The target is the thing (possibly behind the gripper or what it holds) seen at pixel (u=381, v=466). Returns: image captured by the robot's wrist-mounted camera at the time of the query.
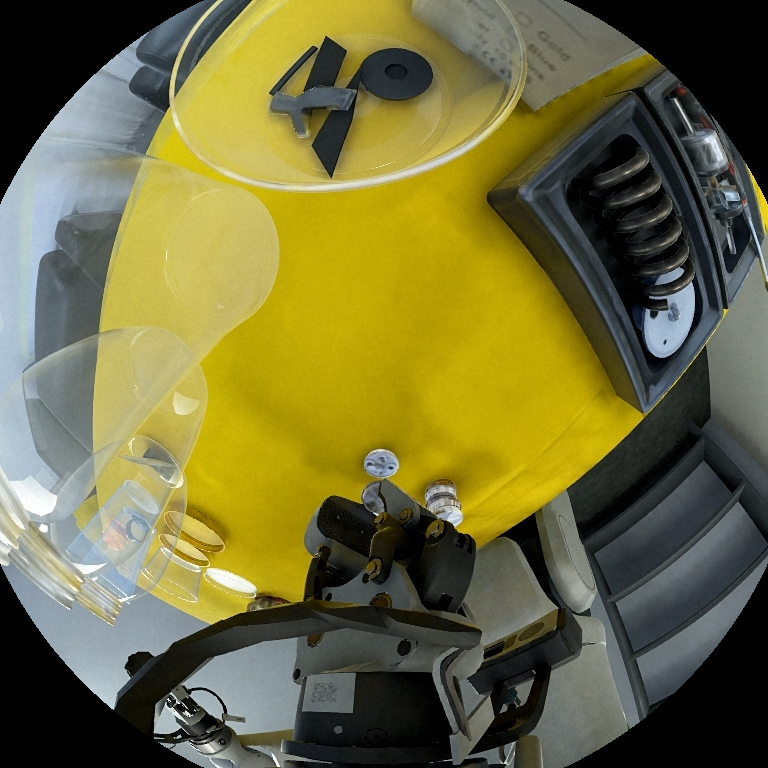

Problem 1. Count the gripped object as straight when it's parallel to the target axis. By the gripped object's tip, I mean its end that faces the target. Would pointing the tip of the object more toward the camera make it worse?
No
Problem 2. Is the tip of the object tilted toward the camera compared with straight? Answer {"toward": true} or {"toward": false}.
{"toward": false}
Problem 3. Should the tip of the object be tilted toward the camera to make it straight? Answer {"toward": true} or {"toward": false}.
{"toward": true}
